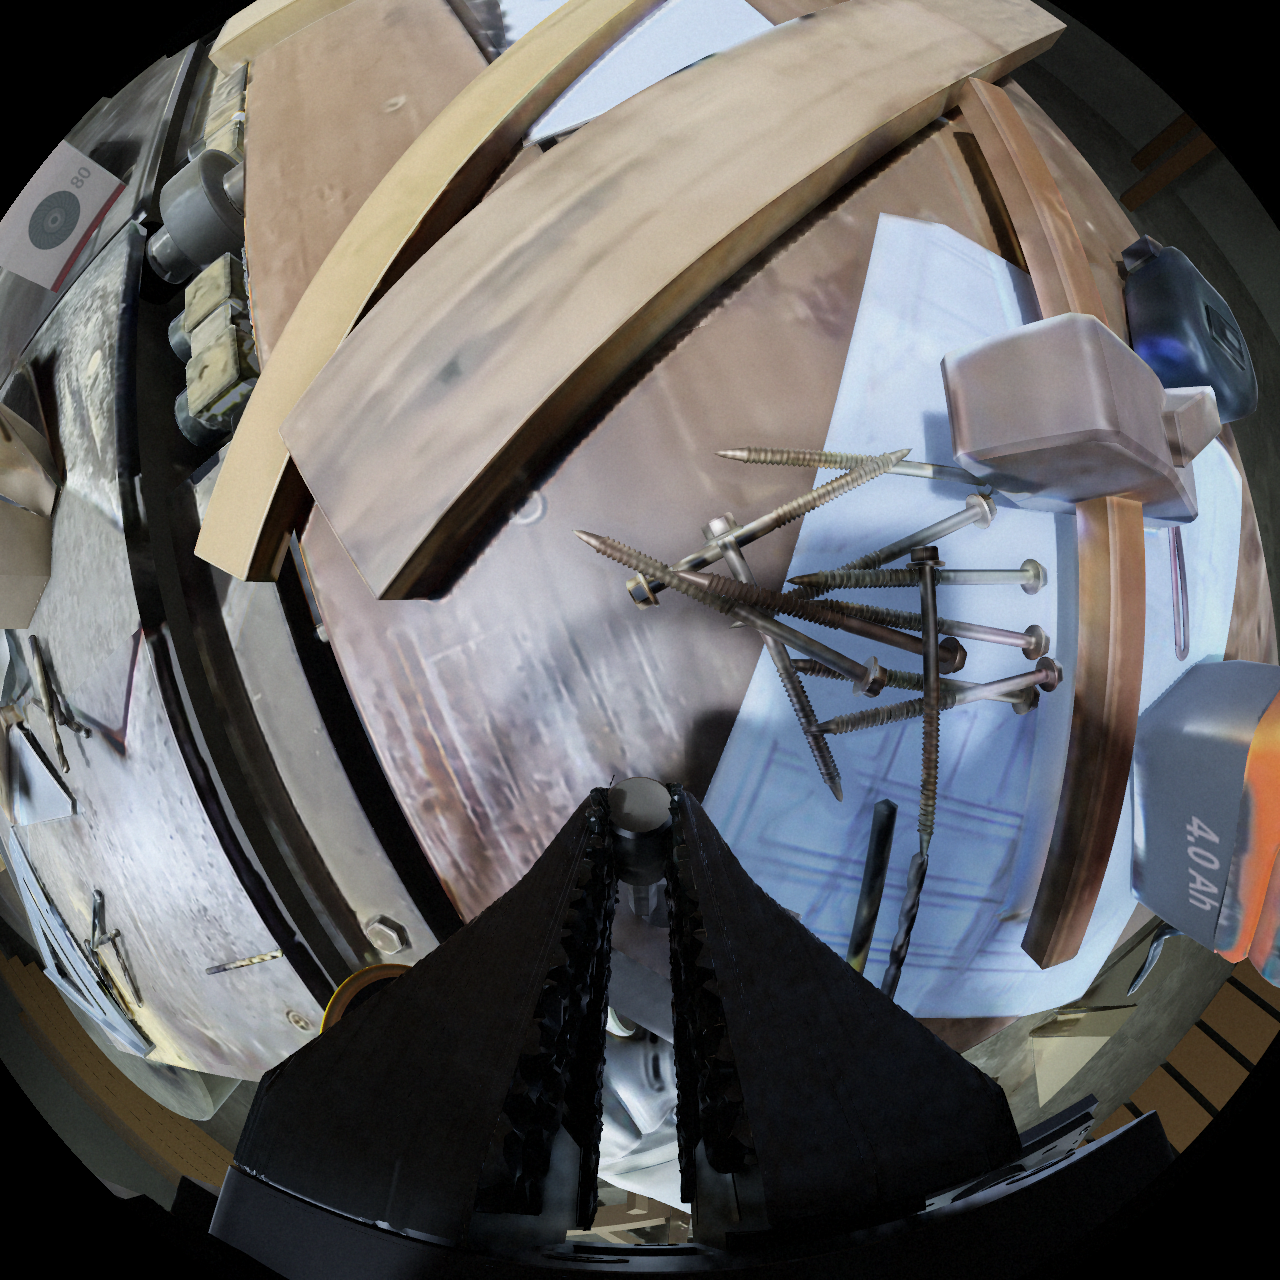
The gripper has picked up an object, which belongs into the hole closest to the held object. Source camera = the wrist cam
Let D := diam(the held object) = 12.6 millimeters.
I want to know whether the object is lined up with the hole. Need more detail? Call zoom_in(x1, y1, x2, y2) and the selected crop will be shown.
zoom_in(480, 680, 780, 980)
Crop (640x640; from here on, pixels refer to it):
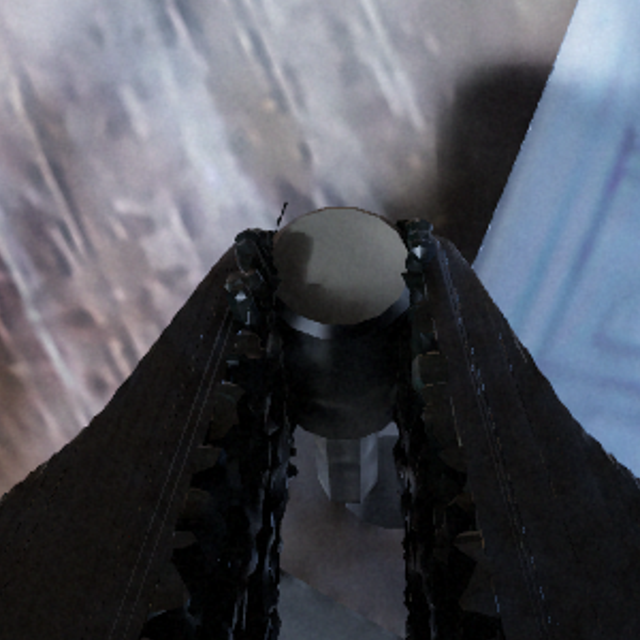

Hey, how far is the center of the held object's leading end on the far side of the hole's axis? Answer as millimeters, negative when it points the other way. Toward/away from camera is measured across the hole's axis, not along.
-2

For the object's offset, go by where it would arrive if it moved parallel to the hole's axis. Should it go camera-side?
No.

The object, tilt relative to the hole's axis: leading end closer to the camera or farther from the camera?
Farther

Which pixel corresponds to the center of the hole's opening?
[396, 480]

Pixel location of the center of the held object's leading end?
[347, 482]

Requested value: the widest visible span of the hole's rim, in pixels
118

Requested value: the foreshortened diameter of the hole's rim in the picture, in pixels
93

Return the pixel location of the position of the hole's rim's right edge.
[456, 480]

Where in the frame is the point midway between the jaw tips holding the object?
[343, 282]

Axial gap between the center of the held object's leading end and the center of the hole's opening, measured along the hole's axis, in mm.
3 mm

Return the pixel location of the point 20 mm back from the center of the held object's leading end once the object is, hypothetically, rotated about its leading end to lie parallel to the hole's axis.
[346, 373]

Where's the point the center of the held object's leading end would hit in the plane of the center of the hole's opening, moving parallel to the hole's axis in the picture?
[347, 494]

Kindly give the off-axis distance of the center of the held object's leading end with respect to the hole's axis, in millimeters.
6
